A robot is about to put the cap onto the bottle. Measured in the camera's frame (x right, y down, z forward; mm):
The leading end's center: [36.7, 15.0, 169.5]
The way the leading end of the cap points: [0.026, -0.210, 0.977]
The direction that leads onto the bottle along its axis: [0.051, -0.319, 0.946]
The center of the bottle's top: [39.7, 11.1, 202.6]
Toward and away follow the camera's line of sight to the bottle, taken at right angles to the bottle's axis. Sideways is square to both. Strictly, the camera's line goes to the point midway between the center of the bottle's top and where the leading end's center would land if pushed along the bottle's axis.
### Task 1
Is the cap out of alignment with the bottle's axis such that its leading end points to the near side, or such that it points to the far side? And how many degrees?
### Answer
far side, 5°
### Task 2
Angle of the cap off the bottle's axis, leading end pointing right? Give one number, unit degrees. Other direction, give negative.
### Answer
-4
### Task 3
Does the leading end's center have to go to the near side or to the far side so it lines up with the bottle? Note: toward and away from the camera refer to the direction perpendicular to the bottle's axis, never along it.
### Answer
far side
